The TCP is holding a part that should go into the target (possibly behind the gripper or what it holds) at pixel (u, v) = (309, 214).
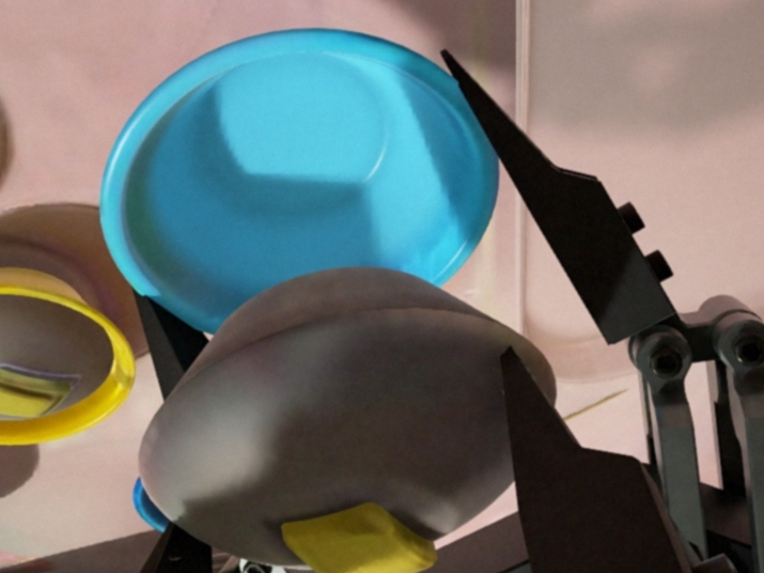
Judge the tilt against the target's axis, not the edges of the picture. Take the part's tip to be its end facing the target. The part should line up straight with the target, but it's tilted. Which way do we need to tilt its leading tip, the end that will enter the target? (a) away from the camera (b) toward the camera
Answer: a
